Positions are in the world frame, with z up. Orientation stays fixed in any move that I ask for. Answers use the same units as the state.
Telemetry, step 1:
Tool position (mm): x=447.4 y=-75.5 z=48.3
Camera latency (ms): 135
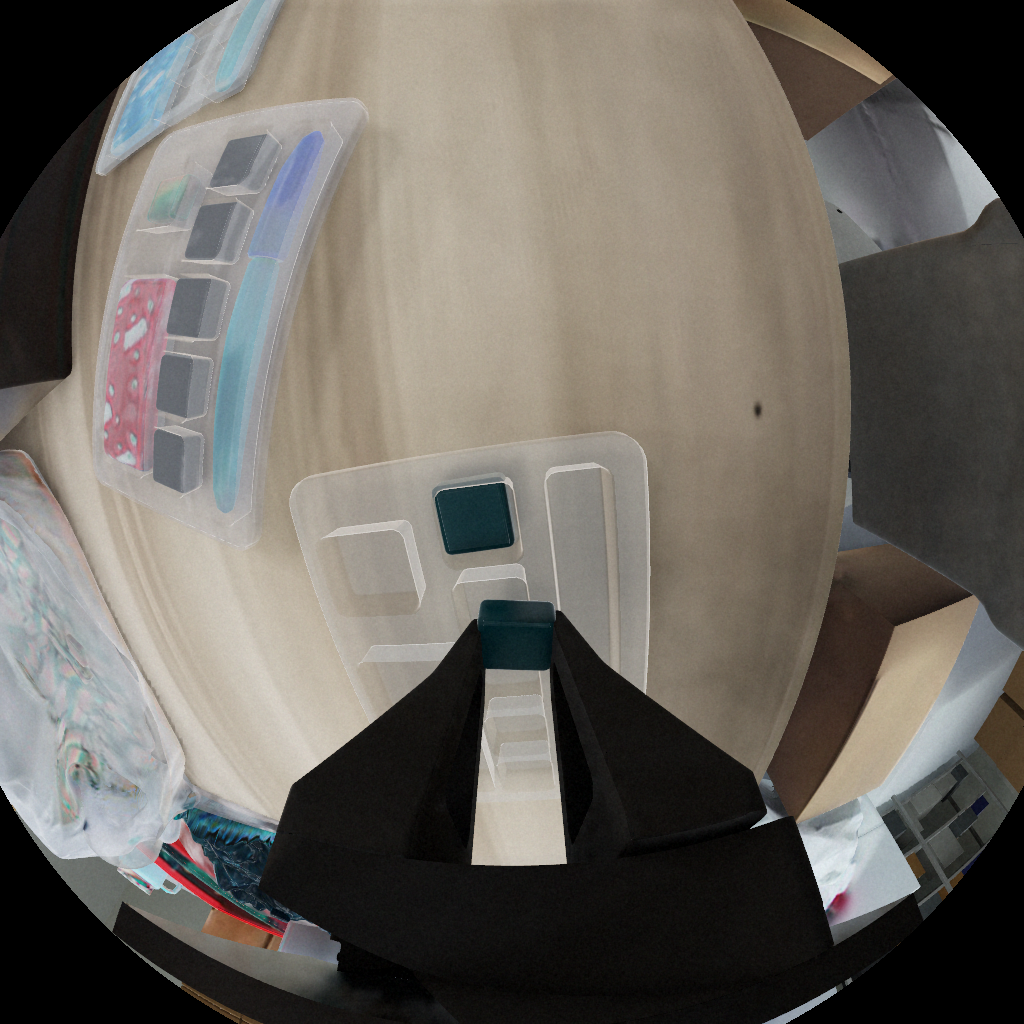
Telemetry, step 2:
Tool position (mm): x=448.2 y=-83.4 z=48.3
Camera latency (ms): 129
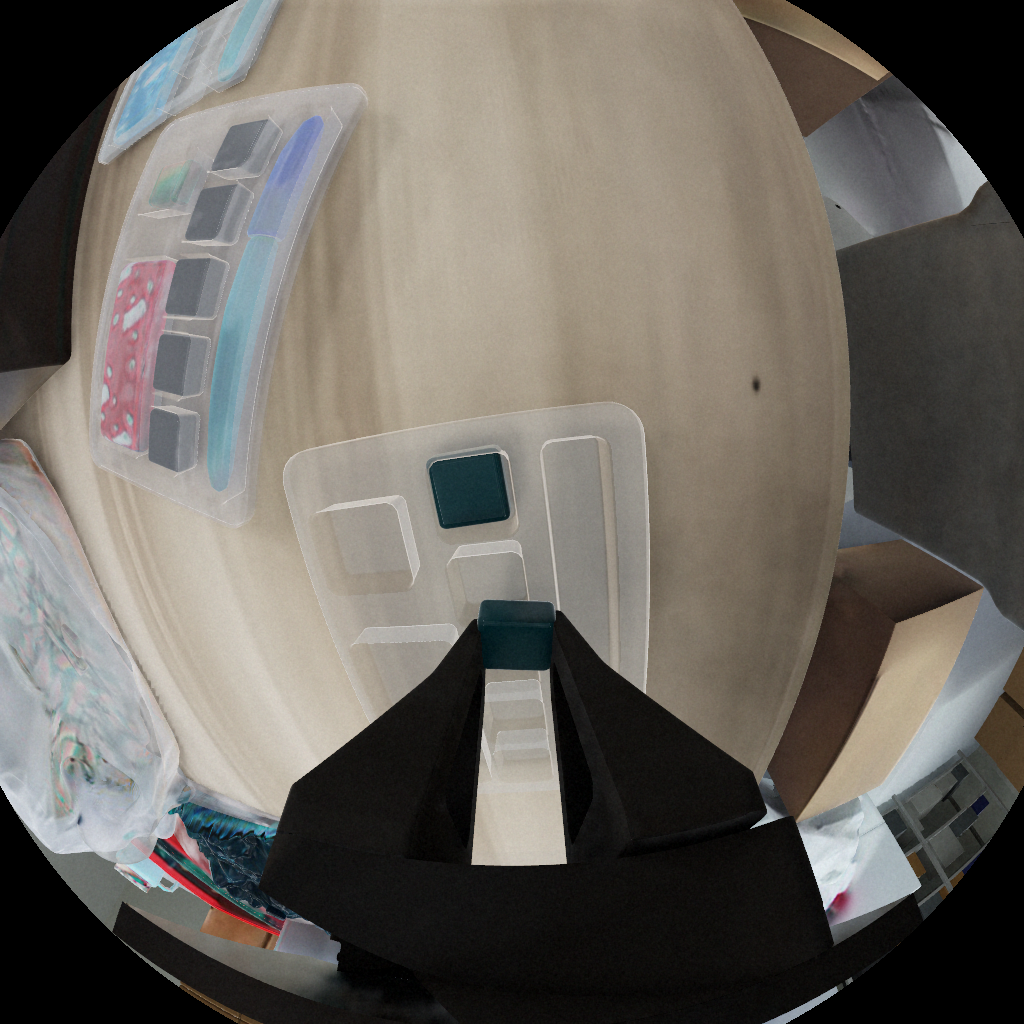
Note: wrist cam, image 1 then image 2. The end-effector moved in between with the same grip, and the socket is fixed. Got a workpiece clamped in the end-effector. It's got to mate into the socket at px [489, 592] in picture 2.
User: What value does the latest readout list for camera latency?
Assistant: 129 ms

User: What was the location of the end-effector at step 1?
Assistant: x=447.4 y=-75.5 z=48.3

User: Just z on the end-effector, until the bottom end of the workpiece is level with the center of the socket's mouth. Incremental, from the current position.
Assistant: x=0.0 y=0.0 z=-3.5
